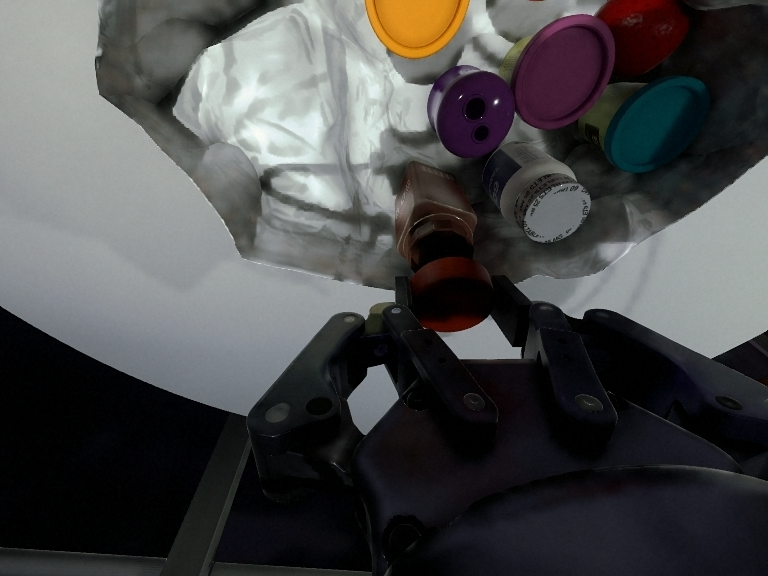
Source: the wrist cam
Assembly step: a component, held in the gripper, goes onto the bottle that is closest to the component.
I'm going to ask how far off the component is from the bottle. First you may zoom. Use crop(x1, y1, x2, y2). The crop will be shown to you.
crop(350, 200, 520, 370)
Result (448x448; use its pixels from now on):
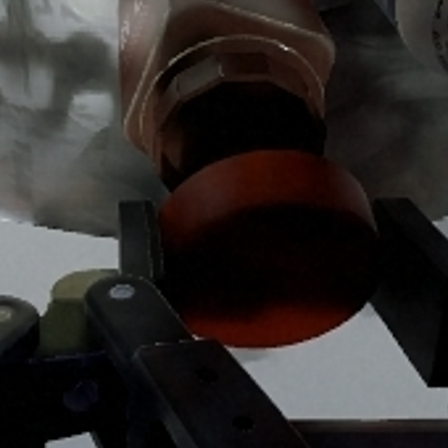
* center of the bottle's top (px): (239, 151)
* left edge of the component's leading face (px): (156, 255)
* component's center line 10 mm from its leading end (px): (267, 267)
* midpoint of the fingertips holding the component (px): (254, 237)
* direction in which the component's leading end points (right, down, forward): [0.01, -0.69, 0.72]
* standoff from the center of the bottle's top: 19.4 mm
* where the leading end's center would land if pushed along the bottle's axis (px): (246, 178)

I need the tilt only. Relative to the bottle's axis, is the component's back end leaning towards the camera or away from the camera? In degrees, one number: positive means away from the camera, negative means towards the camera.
5

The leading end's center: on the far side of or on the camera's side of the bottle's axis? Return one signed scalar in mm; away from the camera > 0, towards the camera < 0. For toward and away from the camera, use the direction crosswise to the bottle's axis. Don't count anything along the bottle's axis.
7.5

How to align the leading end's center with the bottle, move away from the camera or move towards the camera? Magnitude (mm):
towards, 7.5 mm
